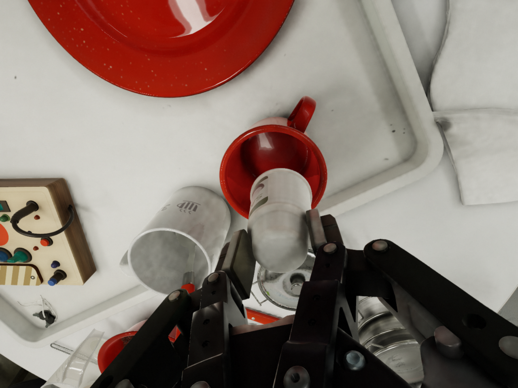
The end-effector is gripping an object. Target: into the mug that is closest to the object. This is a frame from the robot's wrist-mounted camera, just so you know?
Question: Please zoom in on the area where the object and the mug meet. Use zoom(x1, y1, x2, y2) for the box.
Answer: zoom(200, 90, 390, 280)
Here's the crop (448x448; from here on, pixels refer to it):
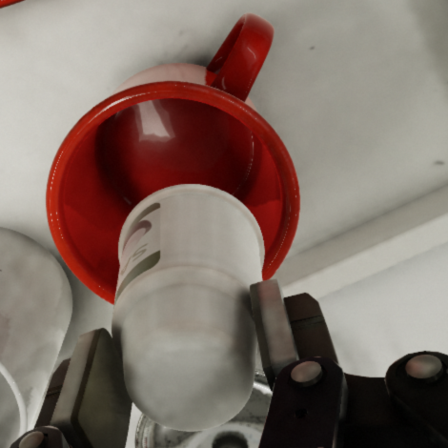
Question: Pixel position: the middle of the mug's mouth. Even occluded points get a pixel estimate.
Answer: (170, 212)
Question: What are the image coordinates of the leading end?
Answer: (190, 250)
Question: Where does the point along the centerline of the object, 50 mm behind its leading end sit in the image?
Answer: (189, 338)
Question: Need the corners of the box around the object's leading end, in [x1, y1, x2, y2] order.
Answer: [119, 183, 263, 311]
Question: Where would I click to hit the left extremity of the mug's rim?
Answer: (57, 202)
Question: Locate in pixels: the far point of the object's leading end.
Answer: (184, 312)
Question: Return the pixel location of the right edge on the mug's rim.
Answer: (286, 221)
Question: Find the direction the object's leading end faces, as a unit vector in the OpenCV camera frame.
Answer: [0.08, -0.43, 0.90]
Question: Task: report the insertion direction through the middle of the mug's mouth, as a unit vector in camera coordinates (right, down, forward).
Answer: [0.09, -0.40, 0.91]
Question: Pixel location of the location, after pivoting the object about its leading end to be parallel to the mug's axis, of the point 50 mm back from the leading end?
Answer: (187, 332)
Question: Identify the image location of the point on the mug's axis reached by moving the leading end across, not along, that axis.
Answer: (166, 248)
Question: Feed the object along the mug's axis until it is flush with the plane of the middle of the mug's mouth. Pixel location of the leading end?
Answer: (192, 214)
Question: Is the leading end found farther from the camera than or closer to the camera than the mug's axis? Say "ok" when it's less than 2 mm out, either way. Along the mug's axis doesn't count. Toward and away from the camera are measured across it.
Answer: ok
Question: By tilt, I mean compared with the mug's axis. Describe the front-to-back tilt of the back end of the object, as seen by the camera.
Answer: Leaning away from the camera
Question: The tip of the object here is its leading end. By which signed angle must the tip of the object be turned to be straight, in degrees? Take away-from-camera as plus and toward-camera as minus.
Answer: +2°
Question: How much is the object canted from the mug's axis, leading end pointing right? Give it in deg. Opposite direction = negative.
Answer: -1
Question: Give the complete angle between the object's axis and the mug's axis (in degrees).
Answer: 2°
